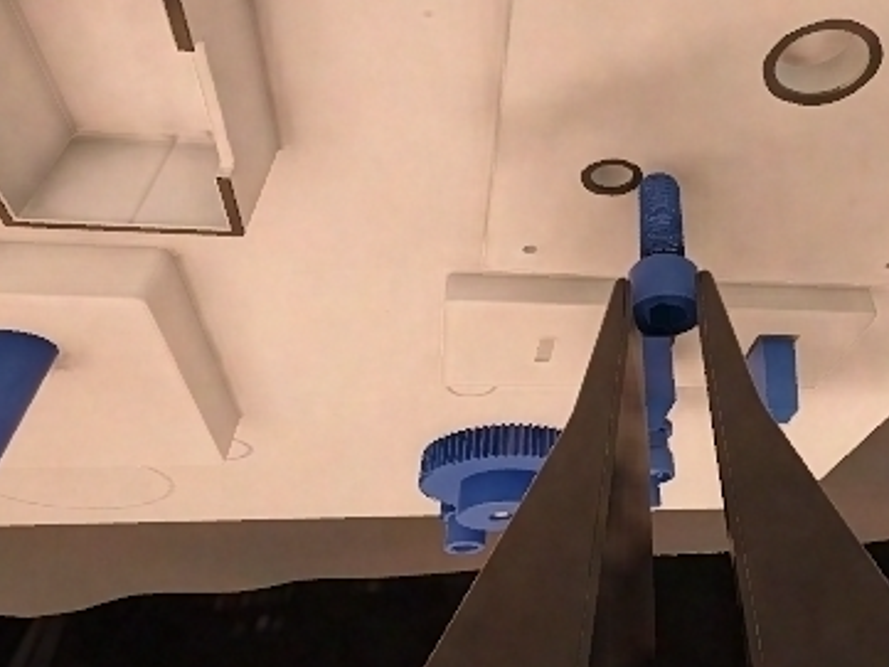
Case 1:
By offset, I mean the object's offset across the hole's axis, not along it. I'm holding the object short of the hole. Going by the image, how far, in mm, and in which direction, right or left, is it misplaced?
9.4 mm, right
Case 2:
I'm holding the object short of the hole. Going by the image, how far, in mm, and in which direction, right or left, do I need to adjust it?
9.4 mm, left
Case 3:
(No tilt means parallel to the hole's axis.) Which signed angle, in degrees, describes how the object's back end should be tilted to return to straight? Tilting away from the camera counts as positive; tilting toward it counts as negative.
+6°
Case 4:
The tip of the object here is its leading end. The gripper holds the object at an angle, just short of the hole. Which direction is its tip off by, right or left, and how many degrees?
Right, 2 degrees
